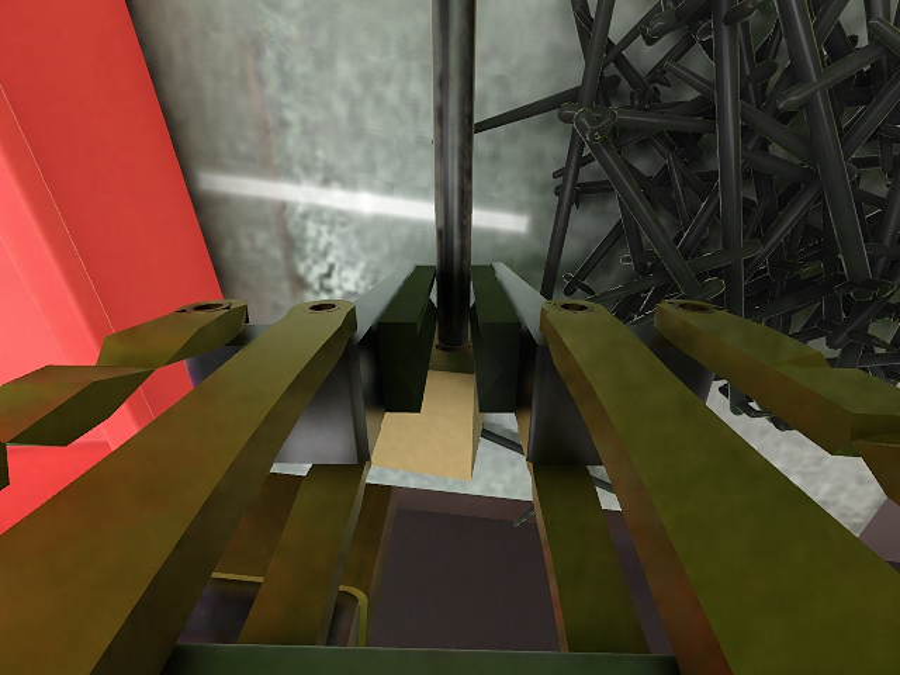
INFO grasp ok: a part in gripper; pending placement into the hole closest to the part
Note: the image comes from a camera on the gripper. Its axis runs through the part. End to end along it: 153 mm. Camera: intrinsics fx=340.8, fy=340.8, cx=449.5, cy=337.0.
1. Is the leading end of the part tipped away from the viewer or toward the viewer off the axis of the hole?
away
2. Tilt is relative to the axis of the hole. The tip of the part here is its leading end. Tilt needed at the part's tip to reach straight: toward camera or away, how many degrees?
Toward, 3°
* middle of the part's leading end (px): (453,343)
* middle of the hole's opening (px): (453,346)
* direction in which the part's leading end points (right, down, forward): [0.00, 0.91, 0.41]
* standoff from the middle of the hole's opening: 2 mm
